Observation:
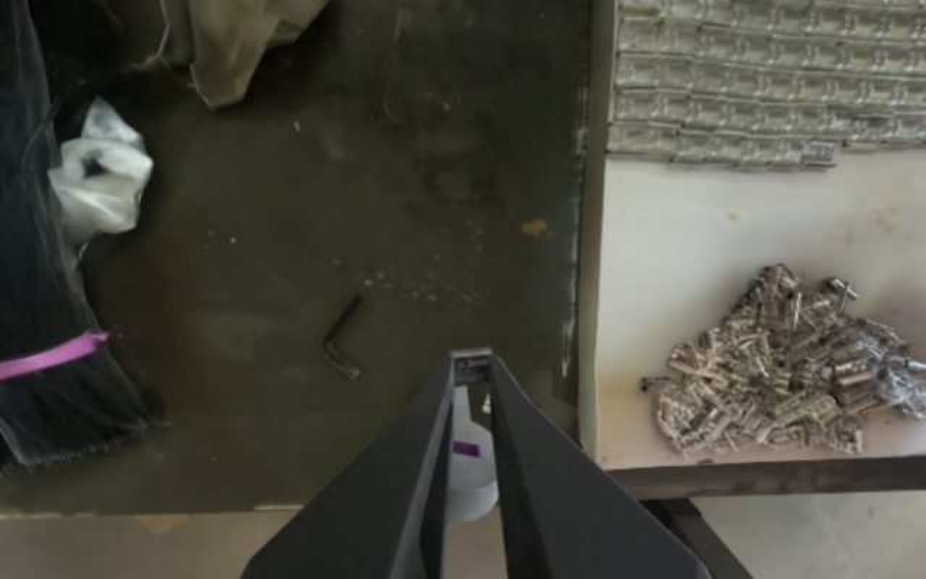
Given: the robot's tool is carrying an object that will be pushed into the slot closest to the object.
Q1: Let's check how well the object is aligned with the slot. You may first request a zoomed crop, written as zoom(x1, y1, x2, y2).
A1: zoom(370, 290, 550, 470)
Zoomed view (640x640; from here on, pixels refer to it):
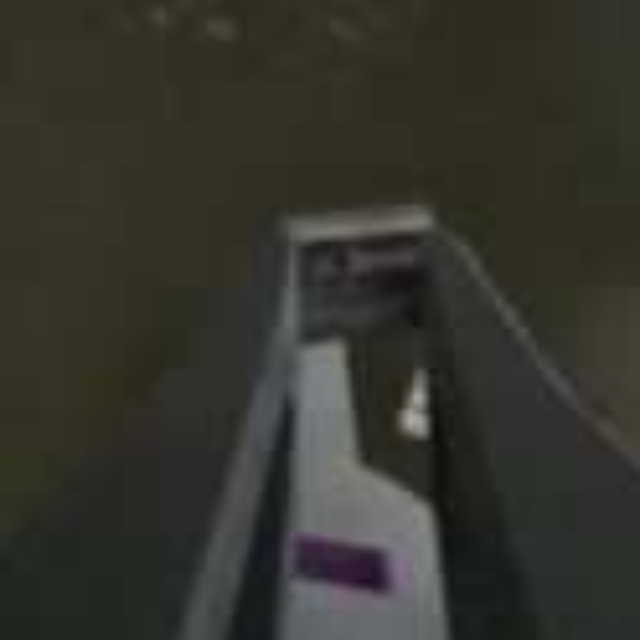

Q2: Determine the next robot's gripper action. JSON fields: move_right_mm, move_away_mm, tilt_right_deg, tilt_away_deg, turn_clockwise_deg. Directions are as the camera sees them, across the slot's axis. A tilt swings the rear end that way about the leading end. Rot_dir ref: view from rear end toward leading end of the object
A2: {"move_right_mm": 0.0, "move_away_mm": 0.4, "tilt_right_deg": 13, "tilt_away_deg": 4, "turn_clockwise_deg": 10}

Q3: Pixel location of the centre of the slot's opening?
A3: (308, 557)

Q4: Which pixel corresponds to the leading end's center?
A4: (360, 332)

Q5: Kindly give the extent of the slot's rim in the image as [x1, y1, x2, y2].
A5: [227, 524, 387, 593]

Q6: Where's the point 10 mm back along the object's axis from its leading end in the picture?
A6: (357, 245)

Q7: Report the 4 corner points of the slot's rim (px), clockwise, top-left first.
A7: (232, 524), (384, 551), (387, 593), (227, 564)

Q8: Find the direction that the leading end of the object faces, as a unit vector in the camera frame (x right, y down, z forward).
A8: [0.04, 0.98, 0.22]

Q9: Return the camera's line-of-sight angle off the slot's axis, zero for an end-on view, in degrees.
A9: 52°

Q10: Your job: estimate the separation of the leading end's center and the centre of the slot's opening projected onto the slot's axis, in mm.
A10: 28.1 mm

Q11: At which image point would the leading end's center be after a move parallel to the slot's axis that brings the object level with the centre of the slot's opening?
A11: (307, 560)

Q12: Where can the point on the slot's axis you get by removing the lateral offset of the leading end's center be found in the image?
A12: (361, 330)
